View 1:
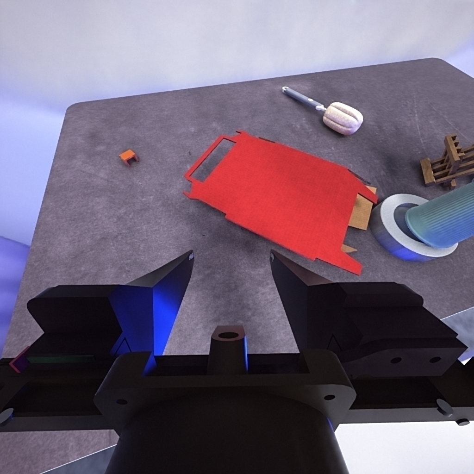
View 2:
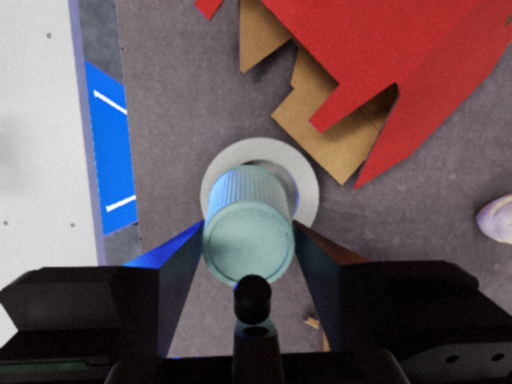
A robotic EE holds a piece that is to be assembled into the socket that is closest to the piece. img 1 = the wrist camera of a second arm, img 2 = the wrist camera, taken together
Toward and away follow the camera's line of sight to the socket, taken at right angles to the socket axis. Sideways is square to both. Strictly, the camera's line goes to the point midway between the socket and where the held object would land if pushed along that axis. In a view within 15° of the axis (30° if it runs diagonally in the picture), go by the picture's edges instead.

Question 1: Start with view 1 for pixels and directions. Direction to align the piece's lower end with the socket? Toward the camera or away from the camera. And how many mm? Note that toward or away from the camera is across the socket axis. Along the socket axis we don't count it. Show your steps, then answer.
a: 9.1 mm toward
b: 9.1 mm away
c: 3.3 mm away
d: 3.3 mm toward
Leading end at (429, 226), socket at (418, 222)
Gap along the axis ≈ 5.2 mm
Pushed straight in, it lands at (426, 228)
Its miss has a component of 1.4 px away from the camera
Scale that way ≈ 0.43 px/mm
Offset = 1.4 / 0.43 = 3.3 mm
Answer: d
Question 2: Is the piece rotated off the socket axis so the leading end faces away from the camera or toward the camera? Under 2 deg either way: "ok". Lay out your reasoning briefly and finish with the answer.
If it were straight, the piece would be seen about 55° from end-on
It's seen about 59° from end-on
Its rear end leans 59 - 55 = 4° away from the camera, so its leading end points toward the camera
Answer: toward
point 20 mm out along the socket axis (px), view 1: (429, 216)
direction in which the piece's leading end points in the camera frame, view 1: [-0.07, 0.44, 0.90]
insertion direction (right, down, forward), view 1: [-0.01, 0.42, 0.91]
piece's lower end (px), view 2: (248, 204)
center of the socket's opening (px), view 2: (260, 198)
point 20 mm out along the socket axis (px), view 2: (261, 201)
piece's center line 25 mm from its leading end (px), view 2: (248, 210)
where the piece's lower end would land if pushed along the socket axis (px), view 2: (248, 203)
